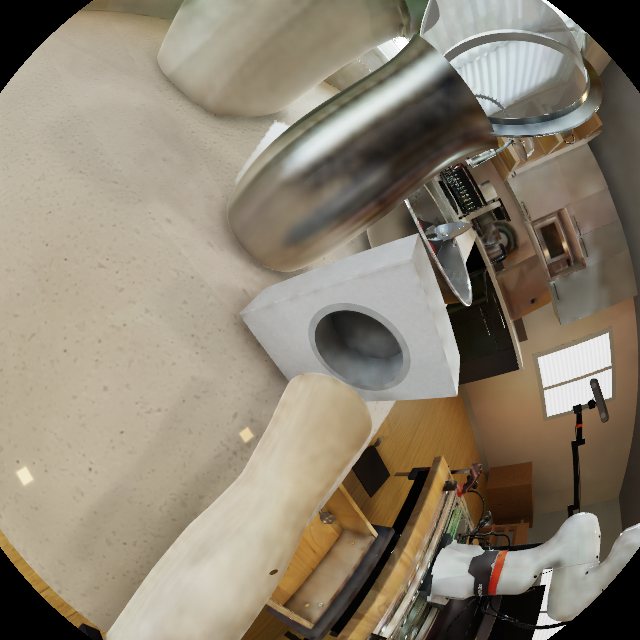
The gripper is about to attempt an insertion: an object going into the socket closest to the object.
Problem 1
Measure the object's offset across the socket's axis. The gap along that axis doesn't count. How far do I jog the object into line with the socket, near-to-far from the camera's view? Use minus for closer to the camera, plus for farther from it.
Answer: -16.9 mm
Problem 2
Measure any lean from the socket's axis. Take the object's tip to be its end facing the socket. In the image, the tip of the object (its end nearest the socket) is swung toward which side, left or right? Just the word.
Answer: right
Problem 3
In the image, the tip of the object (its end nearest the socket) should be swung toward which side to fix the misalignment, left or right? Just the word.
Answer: left
